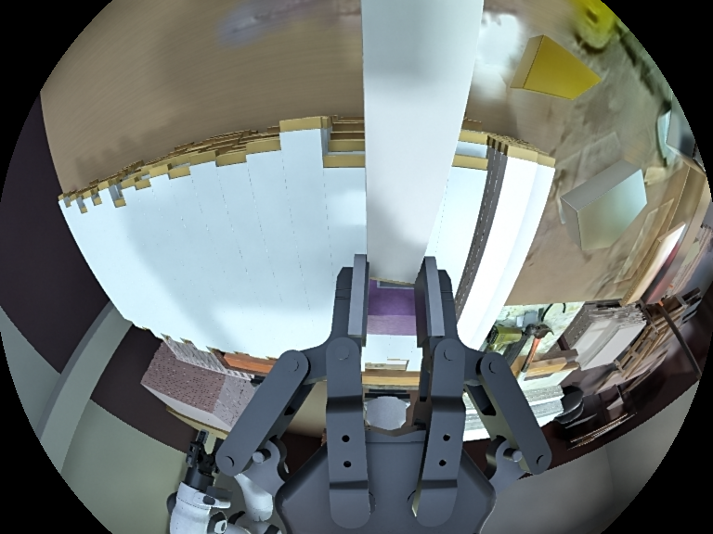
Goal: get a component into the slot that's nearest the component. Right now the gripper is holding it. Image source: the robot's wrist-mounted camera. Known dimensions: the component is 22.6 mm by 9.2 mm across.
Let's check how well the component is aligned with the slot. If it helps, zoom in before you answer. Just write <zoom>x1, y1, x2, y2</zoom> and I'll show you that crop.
<zoom>270, 140, 490, 360</zoom>
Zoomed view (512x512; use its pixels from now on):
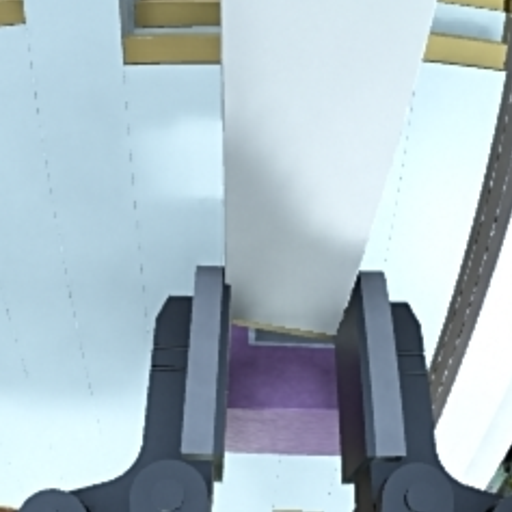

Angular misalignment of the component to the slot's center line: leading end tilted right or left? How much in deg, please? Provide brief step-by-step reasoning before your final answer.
Leading end at (281, 322)
50 mm back along its center line: (307, 152)
If it were straight, that would be at (304, 153)
The difference has a component of 2.4 px right
At about 7.07 px/mm, that's 2.4 / 7.07 = 0.3 mm
Its rear end leans asin(0.3 / 50) = 0° that way
Final answer: 0 deg

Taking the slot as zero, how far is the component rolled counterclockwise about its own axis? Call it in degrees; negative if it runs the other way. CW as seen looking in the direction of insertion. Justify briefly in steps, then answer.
Across its leading end, its midline runs from (228, 314) to (333, 331)
Matched to the slot, that would run from (227, 320) to (333, 324)
So it's rolled about 8° clockwise
Final answer: -8

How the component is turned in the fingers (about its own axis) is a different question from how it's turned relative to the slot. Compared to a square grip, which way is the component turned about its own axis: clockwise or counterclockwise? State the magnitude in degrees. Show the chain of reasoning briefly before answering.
Across its leading end, its midline runs from (228, 314) to (333, 331)
Square in the fingers, that would run from (227, 321) to (333, 323)
So it's rolled about 9° clockwise
Final answer: Clockwise, 9 deg

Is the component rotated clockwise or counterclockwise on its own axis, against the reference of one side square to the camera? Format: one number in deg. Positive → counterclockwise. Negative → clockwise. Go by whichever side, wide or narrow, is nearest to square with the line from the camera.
0

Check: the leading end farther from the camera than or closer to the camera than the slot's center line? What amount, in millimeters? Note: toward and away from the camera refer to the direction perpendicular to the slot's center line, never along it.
Closer, 13.9 mm

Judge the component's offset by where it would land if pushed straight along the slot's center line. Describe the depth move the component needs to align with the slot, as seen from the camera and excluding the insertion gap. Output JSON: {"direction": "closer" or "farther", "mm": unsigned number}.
{"direction": "farther", "mm": 13.9}

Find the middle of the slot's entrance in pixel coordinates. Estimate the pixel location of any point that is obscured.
(307, 321)

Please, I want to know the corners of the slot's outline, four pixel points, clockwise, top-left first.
(256, 297), (355, 301), (358, 345), (255, 341)

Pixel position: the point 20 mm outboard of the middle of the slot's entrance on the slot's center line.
(316, 278)

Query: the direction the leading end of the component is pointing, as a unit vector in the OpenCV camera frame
[0.04, 0.52, 0.85]

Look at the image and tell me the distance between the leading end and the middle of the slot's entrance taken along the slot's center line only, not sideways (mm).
21.9 mm

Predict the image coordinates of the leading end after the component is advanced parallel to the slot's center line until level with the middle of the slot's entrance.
(274, 365)
